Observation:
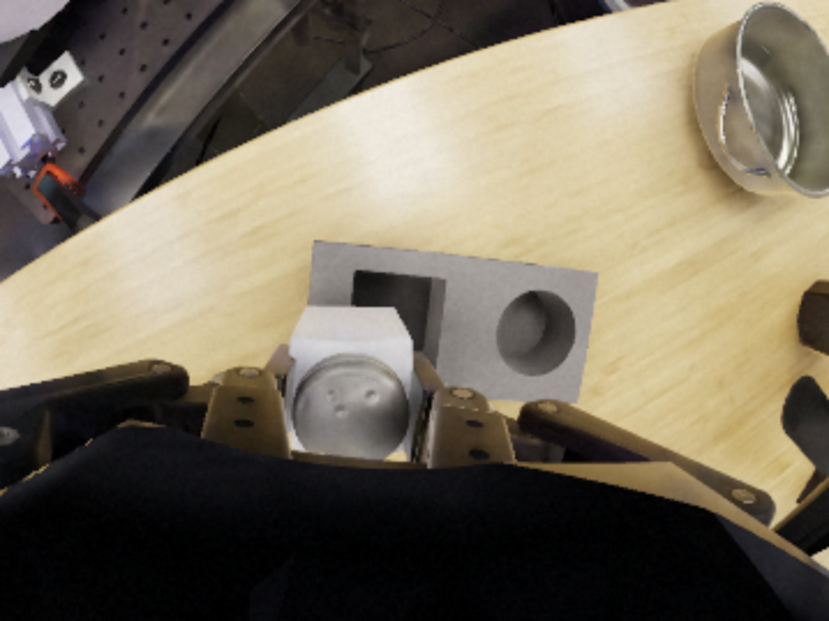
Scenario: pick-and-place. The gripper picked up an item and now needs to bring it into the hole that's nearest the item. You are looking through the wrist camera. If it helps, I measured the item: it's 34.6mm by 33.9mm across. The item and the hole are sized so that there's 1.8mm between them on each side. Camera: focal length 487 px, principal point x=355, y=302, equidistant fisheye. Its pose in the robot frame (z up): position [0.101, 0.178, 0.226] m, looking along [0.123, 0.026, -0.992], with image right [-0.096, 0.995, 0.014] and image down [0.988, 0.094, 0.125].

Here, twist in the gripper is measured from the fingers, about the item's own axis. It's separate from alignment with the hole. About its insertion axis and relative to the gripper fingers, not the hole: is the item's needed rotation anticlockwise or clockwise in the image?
clockwise
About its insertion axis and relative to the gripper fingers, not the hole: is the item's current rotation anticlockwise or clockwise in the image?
anticlockwise
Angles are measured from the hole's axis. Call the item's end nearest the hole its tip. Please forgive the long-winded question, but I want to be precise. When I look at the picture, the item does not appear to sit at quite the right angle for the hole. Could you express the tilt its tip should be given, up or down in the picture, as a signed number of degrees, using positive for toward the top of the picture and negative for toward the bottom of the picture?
-2°
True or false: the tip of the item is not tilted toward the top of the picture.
False
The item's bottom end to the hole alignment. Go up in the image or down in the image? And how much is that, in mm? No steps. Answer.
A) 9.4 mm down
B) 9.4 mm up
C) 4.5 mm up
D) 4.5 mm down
B
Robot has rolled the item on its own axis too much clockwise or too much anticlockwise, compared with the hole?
anticlockwise
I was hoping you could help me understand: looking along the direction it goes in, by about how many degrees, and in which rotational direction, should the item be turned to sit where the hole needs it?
5° clockwise
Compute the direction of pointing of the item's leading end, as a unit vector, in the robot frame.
[-0.04, 0.00, -1.00]
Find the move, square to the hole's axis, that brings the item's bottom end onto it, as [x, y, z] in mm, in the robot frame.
[-11.2, 17.8, 0.0]
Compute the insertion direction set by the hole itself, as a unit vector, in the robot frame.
[0.00, 0.00, -1.00]
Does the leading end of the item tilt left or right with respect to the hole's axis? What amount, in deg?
0°
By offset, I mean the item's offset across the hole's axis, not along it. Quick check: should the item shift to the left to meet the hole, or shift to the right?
It should shift to the right.
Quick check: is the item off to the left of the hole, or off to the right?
It's off to the left.
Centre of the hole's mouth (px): x=396, y=321
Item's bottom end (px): x=349, y=350
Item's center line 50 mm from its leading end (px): x=350, y=397
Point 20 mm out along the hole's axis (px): x=401, y=330
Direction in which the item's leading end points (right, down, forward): [-0.01, -0.16, 0.99]
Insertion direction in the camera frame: [-0.01, -0.13, 0.99]
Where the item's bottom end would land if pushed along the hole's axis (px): x=349, y=344
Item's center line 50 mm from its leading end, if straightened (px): x=350, y=390
